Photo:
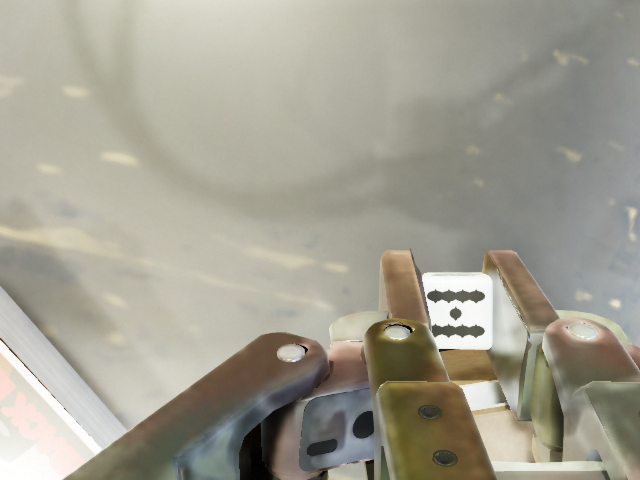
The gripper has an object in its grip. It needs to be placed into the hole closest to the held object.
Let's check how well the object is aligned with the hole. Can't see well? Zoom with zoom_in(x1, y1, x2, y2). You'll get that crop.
zoom_in(370, 230, 570, 430)
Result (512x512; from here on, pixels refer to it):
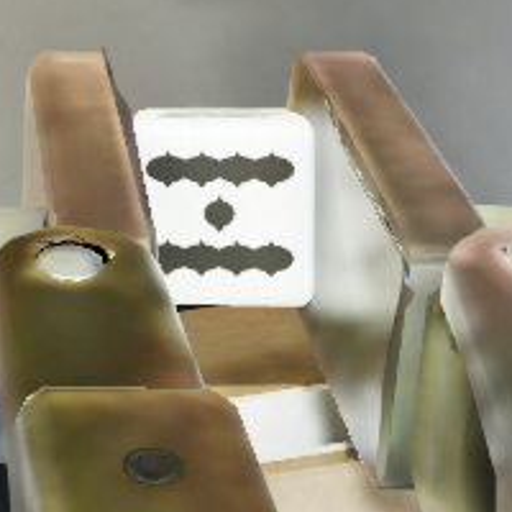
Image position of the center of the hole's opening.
(287, 421)
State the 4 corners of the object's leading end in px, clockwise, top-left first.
(133, 276), (304, 279), (314, 309), (125, 305)
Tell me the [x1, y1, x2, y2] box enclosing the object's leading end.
[125, 276, 314, 309]
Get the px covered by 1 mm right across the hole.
11.5
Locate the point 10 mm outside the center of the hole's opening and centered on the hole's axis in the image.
(269, 310)
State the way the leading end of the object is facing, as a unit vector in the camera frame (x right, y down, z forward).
[0.01, 1.00, 0.02]
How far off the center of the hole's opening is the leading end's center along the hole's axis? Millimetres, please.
12 mm
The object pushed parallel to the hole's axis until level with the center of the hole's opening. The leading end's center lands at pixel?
(240, 428)
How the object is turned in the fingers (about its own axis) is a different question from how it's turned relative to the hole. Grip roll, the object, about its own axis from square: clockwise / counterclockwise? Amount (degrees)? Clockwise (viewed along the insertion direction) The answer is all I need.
10° clockwise
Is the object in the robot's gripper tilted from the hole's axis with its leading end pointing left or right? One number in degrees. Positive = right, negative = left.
-8
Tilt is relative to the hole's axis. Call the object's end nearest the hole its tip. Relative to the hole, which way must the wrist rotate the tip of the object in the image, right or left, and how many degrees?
Right, 8 degrees
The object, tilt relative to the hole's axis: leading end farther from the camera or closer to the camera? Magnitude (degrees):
2° closer
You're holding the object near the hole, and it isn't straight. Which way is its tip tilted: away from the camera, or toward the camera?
toward
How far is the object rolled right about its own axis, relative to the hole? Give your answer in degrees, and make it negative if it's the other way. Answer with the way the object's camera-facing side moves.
-9
